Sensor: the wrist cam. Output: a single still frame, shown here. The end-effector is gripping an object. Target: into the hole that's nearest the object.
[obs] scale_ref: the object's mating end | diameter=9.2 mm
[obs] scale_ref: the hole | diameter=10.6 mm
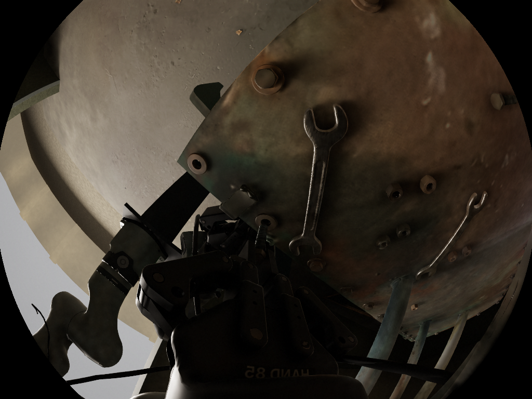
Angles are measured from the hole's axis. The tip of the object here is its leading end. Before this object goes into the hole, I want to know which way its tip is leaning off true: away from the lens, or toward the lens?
Away from the lens

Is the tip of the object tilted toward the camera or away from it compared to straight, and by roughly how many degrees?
Away from the camera, 9°

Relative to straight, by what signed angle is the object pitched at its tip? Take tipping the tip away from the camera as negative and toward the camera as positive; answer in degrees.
-9°

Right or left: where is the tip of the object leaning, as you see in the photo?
left

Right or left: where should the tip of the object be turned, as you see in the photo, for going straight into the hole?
right

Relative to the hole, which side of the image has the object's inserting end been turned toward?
Left
